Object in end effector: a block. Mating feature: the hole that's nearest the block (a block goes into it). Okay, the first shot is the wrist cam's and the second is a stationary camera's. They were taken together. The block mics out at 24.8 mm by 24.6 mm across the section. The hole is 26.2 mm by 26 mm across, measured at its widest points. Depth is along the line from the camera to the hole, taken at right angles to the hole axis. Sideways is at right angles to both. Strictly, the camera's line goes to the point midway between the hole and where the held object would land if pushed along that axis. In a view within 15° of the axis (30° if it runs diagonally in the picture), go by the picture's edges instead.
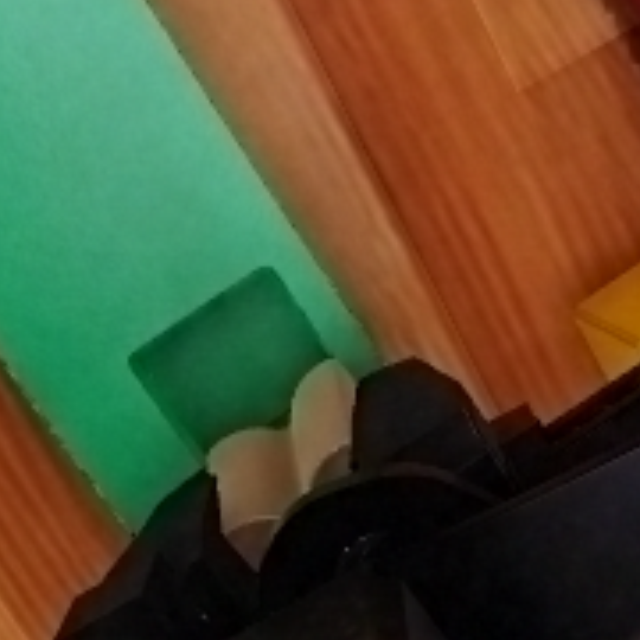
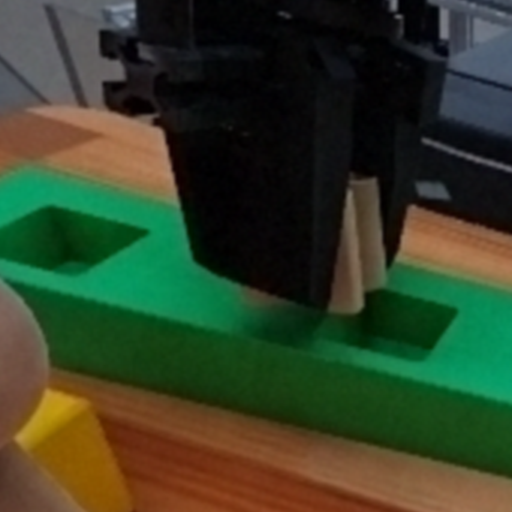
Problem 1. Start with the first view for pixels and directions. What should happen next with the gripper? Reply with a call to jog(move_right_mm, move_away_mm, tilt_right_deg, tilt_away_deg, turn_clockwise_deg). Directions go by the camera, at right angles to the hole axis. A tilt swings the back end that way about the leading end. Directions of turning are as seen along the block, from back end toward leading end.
jog(-3.9, -14.9, 10, -7, 8)
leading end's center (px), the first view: (320, 458)
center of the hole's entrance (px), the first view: (244, 380)
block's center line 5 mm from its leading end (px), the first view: (323, 475)
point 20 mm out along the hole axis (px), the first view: (265, 418)
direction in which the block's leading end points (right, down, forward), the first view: [-0.14, -0.22, 0.97]
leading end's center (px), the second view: (319, 292)
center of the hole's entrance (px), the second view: (389, 321)
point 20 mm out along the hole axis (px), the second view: (384, 243)
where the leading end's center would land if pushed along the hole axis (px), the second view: (321, 310)
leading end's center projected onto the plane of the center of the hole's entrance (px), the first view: (313, 448)
